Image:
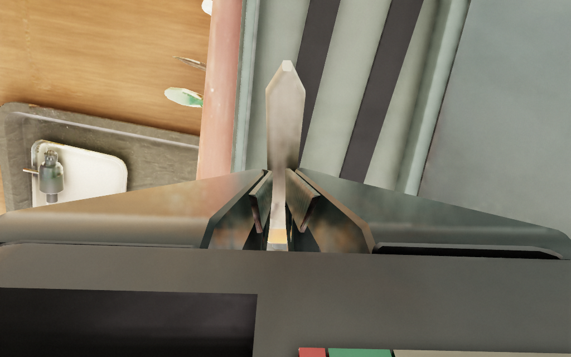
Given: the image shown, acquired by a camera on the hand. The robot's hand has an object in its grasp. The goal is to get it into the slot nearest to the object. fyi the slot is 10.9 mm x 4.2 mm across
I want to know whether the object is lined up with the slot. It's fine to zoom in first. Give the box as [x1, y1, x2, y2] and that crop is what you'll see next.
[230, 170, 330, 270]
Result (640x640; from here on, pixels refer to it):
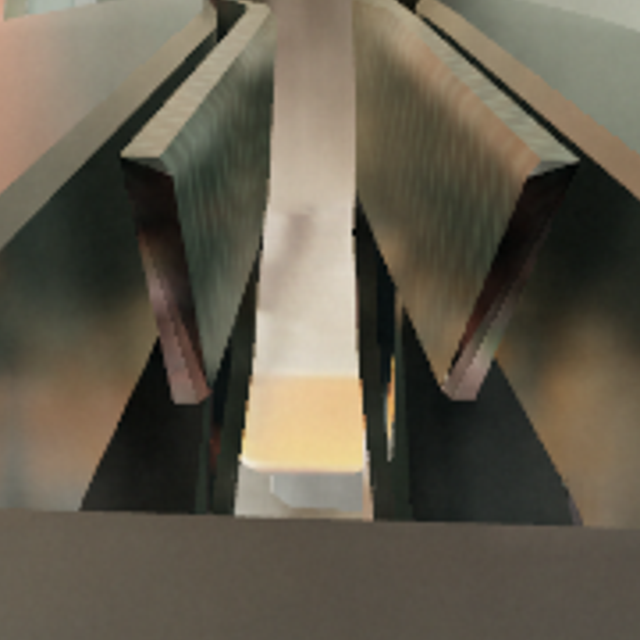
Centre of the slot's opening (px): [353, 481]
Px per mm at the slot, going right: 15.0
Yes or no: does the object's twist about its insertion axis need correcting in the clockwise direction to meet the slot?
Yes
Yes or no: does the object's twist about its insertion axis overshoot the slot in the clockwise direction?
No
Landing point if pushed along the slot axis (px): [307, 486]
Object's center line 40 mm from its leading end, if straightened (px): [327, 46]
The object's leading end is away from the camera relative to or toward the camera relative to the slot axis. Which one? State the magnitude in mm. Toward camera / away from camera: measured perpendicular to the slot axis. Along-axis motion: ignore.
Toward, 0.5 mm
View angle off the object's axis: 24°
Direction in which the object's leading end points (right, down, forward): [-0.04, 0.55, 0.83]
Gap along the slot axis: 5.0 mm
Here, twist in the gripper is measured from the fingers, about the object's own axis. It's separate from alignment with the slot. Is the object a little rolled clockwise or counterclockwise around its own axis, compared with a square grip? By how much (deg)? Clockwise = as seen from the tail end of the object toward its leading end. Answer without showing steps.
Counterclockwise, 2°
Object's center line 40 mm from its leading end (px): [325, 119]
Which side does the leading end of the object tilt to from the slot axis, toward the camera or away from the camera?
Away
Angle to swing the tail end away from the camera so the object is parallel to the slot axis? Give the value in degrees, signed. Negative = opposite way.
7
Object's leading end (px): [308, 448]
